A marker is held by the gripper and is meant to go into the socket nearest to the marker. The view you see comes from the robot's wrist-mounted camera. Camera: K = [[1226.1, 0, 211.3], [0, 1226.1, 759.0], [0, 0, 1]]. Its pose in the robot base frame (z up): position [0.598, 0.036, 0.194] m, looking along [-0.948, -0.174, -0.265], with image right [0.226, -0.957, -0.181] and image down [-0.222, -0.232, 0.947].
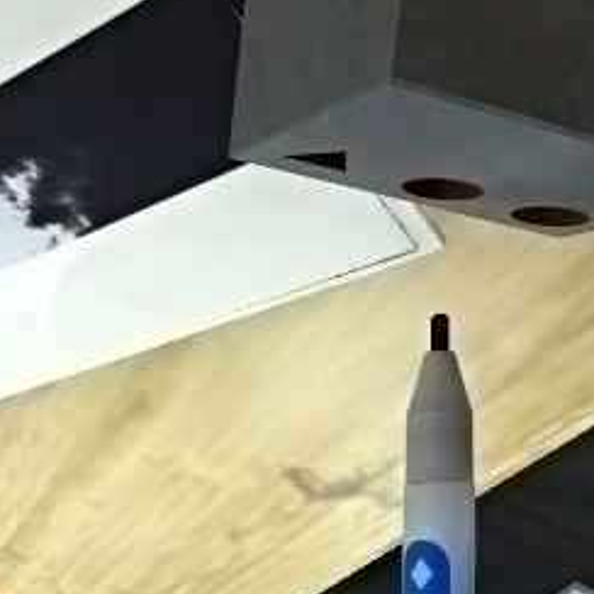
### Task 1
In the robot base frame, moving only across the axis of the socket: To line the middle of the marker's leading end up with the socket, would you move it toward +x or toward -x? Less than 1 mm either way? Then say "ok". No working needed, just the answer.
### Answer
-x
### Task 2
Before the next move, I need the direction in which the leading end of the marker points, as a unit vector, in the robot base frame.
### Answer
[0.33, 0.27, -0.90]
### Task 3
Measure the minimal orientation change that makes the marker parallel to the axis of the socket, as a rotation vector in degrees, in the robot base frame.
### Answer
[-6, -6, -4]
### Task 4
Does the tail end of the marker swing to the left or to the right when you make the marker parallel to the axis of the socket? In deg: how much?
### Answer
left, 8.1°
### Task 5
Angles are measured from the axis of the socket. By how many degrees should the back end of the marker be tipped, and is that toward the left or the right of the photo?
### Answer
8.1°, toward the left.
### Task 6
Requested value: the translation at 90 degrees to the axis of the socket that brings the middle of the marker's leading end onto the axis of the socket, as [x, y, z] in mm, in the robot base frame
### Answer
[-2.7, 1.2, -1.1]
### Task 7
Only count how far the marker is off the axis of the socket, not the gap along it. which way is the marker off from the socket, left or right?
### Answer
right
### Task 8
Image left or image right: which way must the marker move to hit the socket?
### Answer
Image left
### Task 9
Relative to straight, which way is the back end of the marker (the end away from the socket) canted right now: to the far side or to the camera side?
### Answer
Camera side
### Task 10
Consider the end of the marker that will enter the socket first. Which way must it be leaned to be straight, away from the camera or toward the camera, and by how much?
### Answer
Toward the camera, 3.9°
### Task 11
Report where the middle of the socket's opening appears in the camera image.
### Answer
[442, 189]
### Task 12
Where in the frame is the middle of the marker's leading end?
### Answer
[440, 313]
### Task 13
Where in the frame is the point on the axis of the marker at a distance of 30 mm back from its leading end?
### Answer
[439, 545]
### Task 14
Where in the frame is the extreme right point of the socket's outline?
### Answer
[483, 193]
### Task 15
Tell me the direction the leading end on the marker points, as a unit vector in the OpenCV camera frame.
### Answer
[-0.02, -0.99, -0.12]
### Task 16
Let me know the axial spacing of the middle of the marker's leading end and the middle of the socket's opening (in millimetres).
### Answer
15.6 mm
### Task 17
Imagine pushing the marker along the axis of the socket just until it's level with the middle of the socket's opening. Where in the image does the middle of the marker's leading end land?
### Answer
[458, 186]
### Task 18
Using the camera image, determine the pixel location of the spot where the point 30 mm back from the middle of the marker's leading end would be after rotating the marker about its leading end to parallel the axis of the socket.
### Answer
[407, 544]
